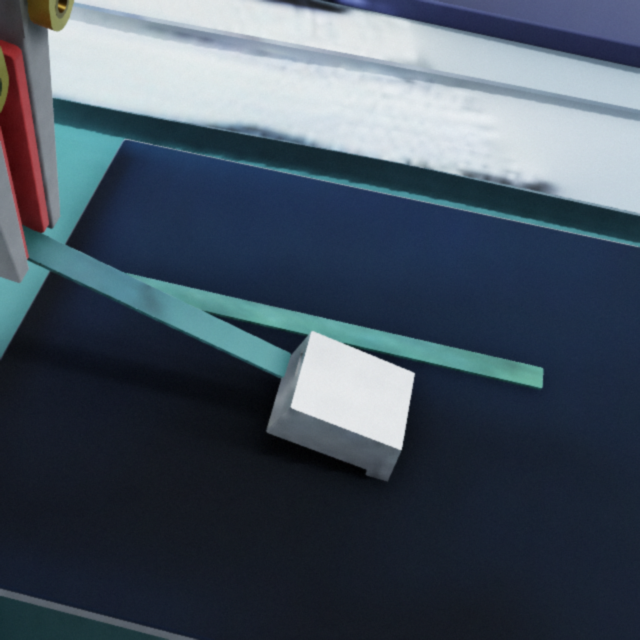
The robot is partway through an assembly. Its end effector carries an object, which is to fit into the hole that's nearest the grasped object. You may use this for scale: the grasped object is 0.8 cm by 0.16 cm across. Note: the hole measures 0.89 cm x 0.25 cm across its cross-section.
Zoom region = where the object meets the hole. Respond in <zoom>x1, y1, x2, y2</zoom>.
<zoom>200, 300, 330, 430</zoom>
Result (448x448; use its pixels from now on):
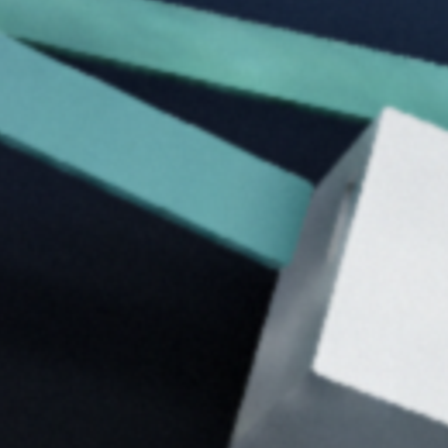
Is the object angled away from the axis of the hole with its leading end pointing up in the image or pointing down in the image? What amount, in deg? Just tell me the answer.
4° down
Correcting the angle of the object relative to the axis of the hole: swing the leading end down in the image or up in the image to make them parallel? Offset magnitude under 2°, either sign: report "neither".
Up
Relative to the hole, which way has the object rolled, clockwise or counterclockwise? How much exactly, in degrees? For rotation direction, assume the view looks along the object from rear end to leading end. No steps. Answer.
2° clockwise
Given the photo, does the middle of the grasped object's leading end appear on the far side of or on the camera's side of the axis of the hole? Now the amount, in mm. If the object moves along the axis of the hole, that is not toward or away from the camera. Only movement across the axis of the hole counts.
4 mm to the far side
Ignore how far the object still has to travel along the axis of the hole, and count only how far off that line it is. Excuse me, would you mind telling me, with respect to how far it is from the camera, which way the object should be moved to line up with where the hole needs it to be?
Nearer the camera
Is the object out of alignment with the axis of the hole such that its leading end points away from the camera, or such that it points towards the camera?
Away
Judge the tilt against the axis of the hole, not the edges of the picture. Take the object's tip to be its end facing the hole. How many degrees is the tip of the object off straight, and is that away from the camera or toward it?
6°, away from the camera
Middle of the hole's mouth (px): (341, 219)
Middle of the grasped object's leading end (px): (299, 228)
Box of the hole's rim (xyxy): [322, 167, 359, 272]
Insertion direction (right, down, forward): [0.90, 0.38, 0.21]
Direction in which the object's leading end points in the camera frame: [0.85, 0.43, 0.30]
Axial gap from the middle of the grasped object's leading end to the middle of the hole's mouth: 2 mm
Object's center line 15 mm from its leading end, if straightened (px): (131, 162)
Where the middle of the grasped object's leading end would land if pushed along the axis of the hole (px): (322, 238)
